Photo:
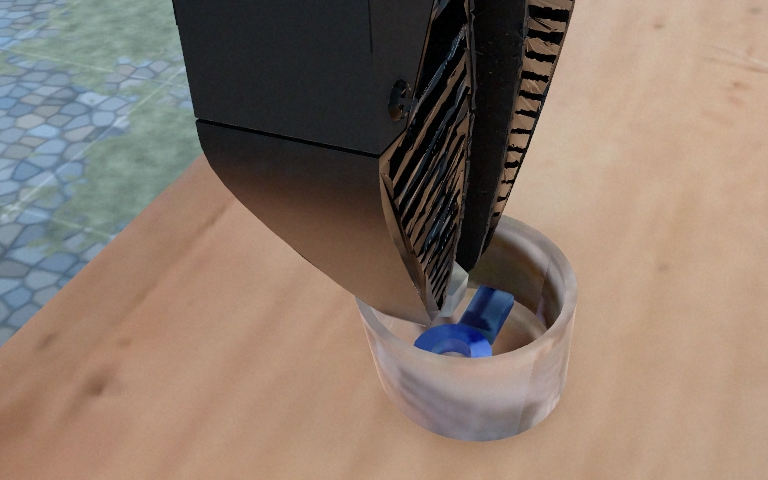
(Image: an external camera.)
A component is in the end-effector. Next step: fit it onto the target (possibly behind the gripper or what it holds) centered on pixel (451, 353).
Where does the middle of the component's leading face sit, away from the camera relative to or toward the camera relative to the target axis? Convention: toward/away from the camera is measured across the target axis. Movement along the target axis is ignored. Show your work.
Lower end at (429, 294), target at (451, 353)
Gap along the axis ≈ 19.8 mm
Pushed straight on, it lands at (430, 367)
Its miss has a component of 14.4 px toward the camera
Scale that way ≈ 3.87 px/mm
Offset = 14.4 / 3.87 = 3.7 mm
Answer: Toward

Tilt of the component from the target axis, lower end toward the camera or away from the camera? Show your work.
If it were straight, the component would be seen about 46° from end-on
It's seen about 48° from end-on
Its rear end leans 48 - 46 = 2° away from the camera, so its lower end points toward the camera
Answer: Toward
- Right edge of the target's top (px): (492, 353)
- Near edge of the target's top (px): (452, 384)
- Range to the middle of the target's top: 17.1 cm
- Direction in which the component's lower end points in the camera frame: [-0.06, 0.78, 0.62]
